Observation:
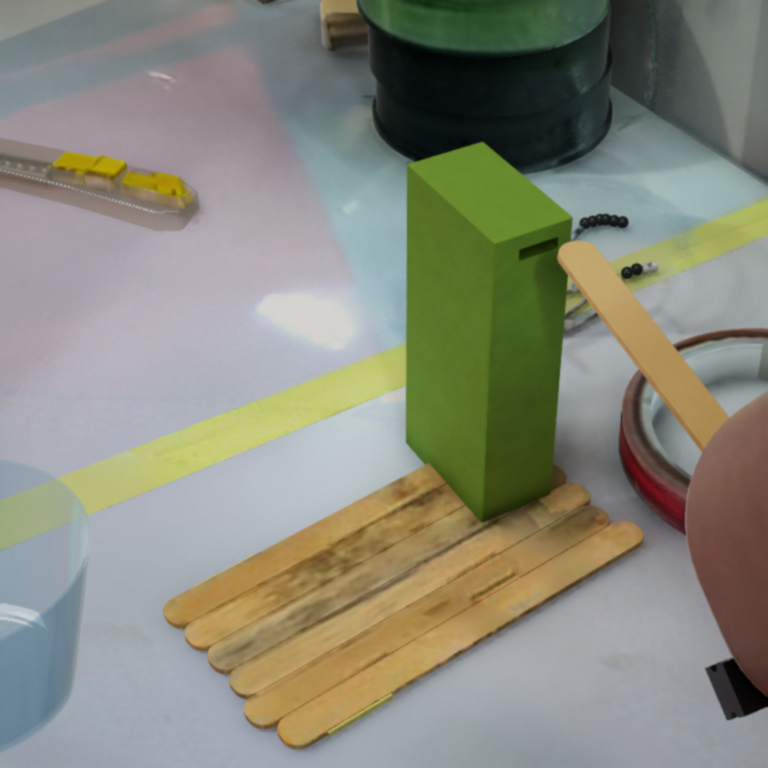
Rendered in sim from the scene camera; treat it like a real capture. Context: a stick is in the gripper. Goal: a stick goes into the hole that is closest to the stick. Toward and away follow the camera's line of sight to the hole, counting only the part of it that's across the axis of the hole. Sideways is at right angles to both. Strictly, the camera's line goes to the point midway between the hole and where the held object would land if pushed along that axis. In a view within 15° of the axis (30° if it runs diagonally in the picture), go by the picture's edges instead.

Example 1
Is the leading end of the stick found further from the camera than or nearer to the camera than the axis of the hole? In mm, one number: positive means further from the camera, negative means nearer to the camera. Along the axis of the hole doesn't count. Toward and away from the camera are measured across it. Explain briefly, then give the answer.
Leading end at (569, 244), hole at (538, 248)
Gap along the axis ≈ 13.6 mm
Pushed straight in, it lands at (536, 215)
Its miss has a component of 23.6 px nearer to the camera
Scale that way ≈ 2.92 px/mm
Offset = 23.6 / 2.92 = 8.1 mm
=> -8.1

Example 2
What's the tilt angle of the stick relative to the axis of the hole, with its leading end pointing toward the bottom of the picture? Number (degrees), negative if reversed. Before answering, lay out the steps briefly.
Leading end at (569, 244)
50 mm back along its center line: (689, 400)
If it were straight, that would be at (708, 364)
The difference has a component of 40.3 px toward the bottom of the picture
At about 4.91 px/mm, that's 40.3 / 4.91 = 8.2 mm
Its rear end leans asin(8.2 / 50) = 9° that way, so its leading end points toward the top of the picture
=> -9

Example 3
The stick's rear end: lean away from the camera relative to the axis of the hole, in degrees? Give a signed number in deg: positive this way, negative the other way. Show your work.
If it were straight, the stick would be seen about 48° from end-on
It's seen about 55° from end-on
Its rear end leans 55 - 48 = 7° further from the camera, so its leading end points nearer to the camera
=> 7

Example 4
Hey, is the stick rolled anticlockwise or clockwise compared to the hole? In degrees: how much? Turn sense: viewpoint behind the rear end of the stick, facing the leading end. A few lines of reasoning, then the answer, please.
Across its leading end, its midline runs from (555, 248) to (583, 240)
Matched to the hole, that would run from (554, 248) to (583, 240)
So it's rolled about 1° clockwise
=> 1 degree clockwise
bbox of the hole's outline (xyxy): [518, 236, 558, 261]
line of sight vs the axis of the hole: 48 degrees
